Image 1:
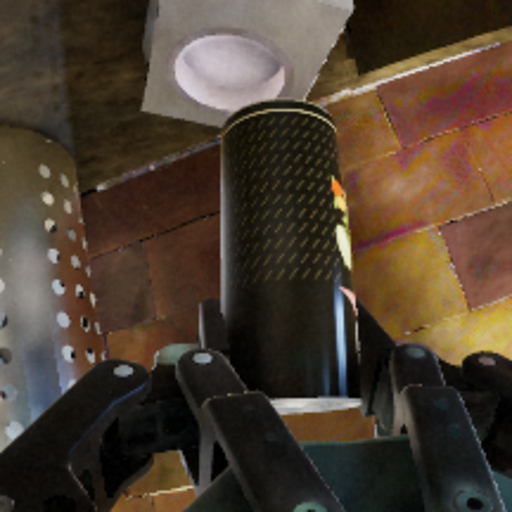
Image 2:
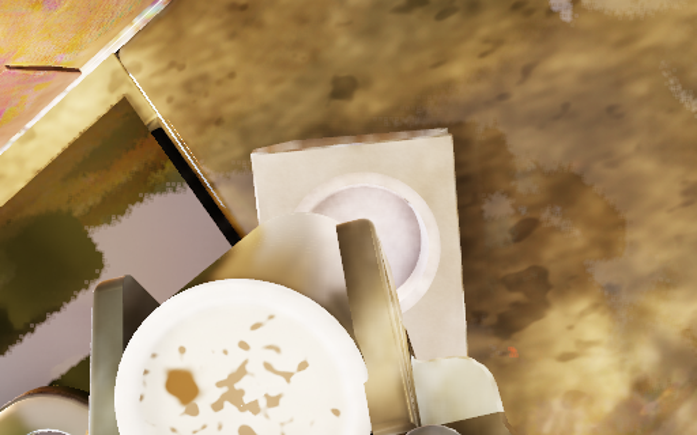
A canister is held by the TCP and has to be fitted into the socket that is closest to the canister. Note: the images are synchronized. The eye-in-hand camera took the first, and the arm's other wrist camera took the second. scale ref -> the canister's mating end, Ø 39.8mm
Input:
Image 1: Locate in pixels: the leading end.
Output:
(278, 132)
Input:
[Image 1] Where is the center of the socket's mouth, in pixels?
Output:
(229, 75)
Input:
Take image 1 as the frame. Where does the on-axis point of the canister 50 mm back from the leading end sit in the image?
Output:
(288, 270)
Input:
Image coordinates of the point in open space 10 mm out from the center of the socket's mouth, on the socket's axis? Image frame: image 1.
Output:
(226, 95)
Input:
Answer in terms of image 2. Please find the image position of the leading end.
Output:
(303, 283)
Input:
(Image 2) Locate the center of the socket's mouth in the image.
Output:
(362, 249)
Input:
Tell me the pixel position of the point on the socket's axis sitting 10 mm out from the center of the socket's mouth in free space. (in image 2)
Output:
(366, 255)
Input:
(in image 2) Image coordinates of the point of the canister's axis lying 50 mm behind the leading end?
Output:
(276, 333)
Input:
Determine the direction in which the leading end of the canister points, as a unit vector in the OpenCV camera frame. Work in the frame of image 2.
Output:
[0.05, -0.12, 0.99]
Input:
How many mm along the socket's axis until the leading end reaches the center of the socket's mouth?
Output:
23.4 mm
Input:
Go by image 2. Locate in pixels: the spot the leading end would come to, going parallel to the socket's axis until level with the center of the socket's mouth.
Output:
(301, 265)
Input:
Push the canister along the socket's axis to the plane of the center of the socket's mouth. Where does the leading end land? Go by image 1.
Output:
(281, 82)
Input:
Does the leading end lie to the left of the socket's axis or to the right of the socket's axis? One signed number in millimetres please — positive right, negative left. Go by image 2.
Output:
-18.6
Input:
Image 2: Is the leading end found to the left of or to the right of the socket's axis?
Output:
Left
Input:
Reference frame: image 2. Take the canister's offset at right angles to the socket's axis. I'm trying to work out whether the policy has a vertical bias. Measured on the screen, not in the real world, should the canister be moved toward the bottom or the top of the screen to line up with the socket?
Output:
Top
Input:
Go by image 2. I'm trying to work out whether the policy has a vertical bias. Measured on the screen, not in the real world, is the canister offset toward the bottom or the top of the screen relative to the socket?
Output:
Bottom
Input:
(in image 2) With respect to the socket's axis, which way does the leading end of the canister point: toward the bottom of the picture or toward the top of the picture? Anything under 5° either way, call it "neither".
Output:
neither
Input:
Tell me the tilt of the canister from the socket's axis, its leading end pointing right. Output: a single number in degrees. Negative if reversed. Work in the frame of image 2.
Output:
7.8
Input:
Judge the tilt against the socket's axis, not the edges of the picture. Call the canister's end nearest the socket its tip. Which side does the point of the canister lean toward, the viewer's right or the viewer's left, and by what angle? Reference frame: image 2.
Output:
The viewer's right, 7.8°
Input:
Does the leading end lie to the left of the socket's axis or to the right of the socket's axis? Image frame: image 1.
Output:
Right
